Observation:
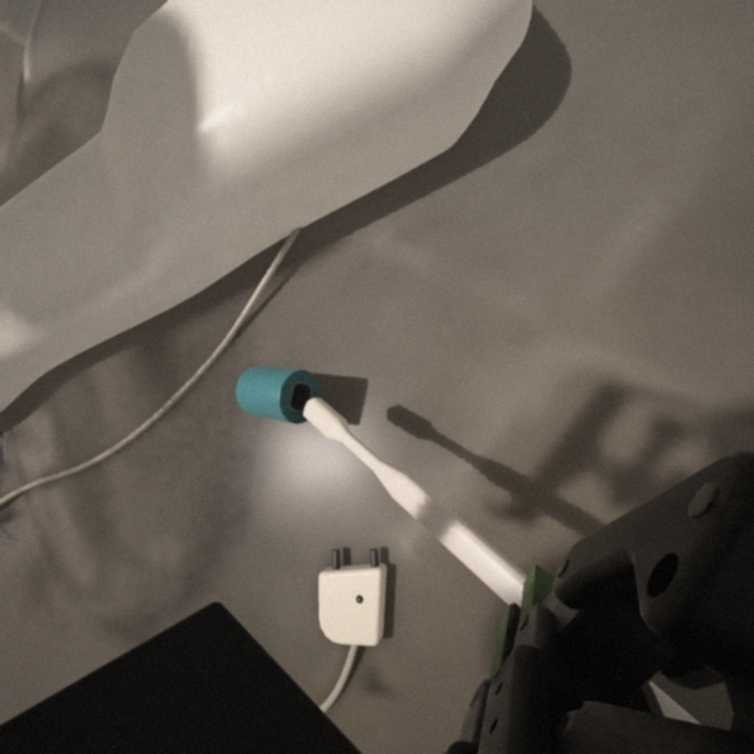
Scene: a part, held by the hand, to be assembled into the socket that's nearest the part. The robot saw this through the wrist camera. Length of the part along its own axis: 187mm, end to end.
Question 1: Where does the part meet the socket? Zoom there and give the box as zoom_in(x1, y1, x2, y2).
zoom_in(250, 320, 400, 470)
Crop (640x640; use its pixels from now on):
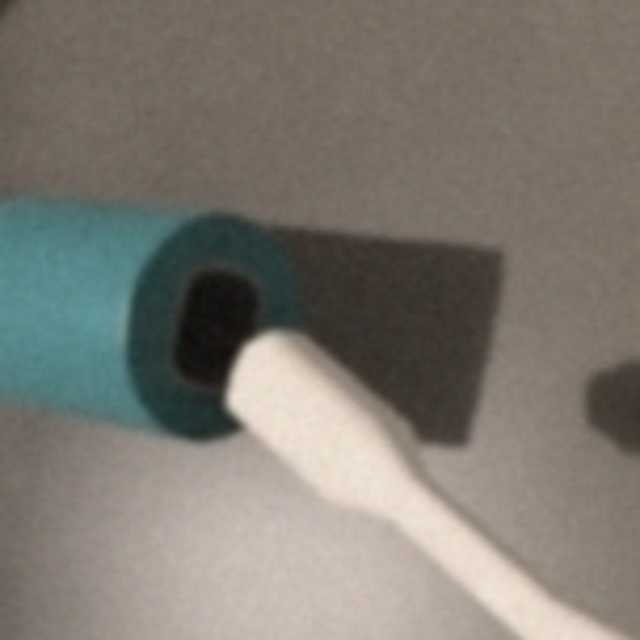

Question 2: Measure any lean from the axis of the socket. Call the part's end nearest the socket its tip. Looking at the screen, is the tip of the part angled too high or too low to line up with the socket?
Too high

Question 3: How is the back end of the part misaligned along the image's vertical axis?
Tilted down

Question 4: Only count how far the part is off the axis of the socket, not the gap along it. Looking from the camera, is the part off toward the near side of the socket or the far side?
Near side
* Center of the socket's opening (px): [217, 328]
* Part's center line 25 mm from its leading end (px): [373, 466]
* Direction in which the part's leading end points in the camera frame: [-0.66, -0.46, 0.59]
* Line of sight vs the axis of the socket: 42 deg
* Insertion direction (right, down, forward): [-0.79, -0.07, 0.61]
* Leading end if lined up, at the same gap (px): [298, 340]
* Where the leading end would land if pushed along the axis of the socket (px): [169, 344]
